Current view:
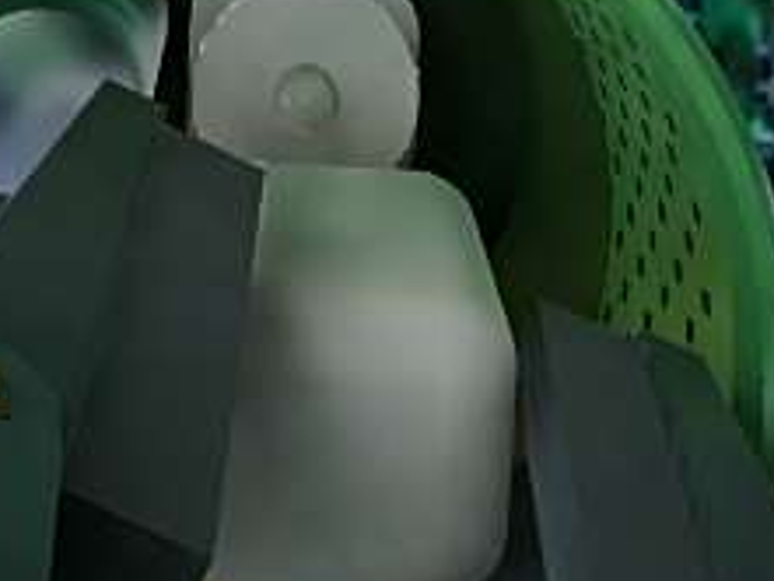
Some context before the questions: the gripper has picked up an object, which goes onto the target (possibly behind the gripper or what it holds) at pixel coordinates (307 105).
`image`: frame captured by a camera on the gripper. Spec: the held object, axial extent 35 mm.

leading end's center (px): (329, 297)
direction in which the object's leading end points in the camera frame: [0.00, -0.04, 1.00]
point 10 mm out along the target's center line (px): (310, 124)

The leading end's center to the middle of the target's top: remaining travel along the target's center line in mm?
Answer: Unclear from nearly end-on: about 17 to 39 mm. A look from the side would settle it.
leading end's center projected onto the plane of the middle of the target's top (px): (316, 211)
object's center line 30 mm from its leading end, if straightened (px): (348, 413)

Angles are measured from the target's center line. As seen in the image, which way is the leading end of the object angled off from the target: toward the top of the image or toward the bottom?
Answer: top

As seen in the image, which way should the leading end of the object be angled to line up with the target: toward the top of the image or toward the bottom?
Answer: bottom

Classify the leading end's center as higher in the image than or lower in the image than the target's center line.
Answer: lower

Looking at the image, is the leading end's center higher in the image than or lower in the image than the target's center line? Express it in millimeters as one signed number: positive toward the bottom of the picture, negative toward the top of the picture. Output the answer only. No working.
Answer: 9.4

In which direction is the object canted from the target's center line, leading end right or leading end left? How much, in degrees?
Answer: right, 1°

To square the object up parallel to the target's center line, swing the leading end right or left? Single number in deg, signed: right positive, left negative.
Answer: -1
